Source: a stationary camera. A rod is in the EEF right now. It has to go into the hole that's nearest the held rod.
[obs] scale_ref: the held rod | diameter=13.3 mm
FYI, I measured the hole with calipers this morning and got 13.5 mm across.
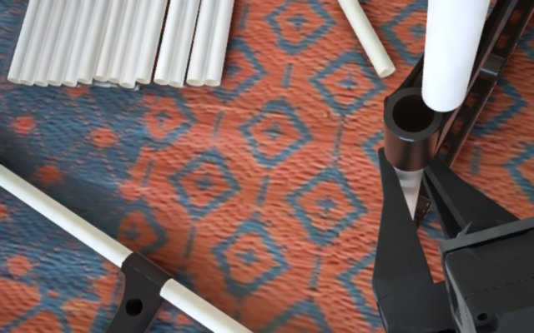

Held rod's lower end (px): (443, 92)
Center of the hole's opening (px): (413, 113)
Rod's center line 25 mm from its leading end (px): (449, 56)
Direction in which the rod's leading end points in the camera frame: [0.23, 0.27, 0.93]
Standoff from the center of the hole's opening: 6.4 mm
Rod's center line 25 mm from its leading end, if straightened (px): (451, 55)
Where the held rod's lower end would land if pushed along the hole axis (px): (441, 100)
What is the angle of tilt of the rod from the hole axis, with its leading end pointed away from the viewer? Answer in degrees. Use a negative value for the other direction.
1
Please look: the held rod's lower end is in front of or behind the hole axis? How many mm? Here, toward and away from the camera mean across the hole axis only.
5.9 mm behind
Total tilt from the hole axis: 2 deg
